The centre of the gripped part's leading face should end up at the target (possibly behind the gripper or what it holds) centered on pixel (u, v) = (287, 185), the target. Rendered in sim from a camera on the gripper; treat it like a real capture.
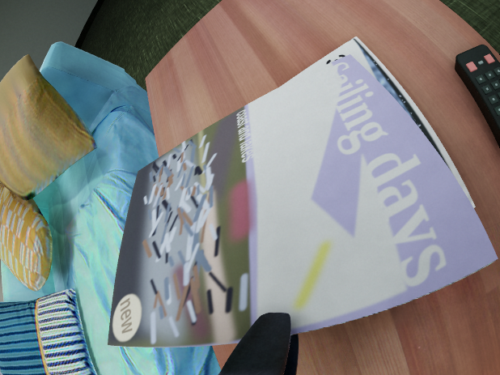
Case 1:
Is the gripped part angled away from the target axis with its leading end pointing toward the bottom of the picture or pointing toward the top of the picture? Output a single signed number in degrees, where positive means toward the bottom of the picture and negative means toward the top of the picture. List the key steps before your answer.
Leading end at (237, 196)
10 mm back along its center line: (229, 189)
If it were straight, that would be at (228, 194)
The difference has a component of 5.5 px toward the top of the picture
At about 1.46 px/mm, that's 5.5 / 1.46 = 3.8 mm
Its back end leans asin(3.8 / 10) = 22° that way, so its leading end points toward the bottom of the picture
Answer: 22
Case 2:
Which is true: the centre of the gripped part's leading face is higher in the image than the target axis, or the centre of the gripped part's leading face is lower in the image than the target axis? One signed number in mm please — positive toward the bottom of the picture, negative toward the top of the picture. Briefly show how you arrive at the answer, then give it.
Leading end at (237, 196), target at (287, 185)
Gap along the axis ≈ 76.3 mm
Pushed straight on, it lands at (284, 206)
Its miss has a component of 21.2 px toward the bottom of the picture
Scale that way ≈ 1.04 px/mm
Offset = 21.2 / 1.04 = 20.4 mm
Answer: 20.4
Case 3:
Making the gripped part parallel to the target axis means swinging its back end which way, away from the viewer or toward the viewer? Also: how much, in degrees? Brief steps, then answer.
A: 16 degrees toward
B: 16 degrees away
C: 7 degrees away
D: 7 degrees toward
Leading end at (237, 196)
10 mm back along its center line: (229, 189)
If it were straight, that would be at (228, 194)
The difference has a component of 1.3 px away from the viewer
At about 1.13 px/mm, that's 1.3 / 1.13 = 1.2 mm
Its back end leans asin(1.2 / 10) = 7° that way, so its leading end points toward the viewer
Answer: D
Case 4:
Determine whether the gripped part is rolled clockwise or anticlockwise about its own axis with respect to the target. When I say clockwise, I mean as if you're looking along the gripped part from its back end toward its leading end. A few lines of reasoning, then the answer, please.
Across its leading end, its midline runs from (124, 245) to (409, 121)
Matched to the target, that would run from (124, 249) to (406, 117)
So it's rolled about 2° clockwise
Answer: Clockwise
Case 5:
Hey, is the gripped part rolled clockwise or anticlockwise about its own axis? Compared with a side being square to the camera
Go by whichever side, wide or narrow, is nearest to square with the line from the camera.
Clockwise
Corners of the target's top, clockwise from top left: (175, 167), (352, 38), (472, 220), (216, 320)
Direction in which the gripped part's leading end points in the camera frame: [0.52, 0.51, 0.69]
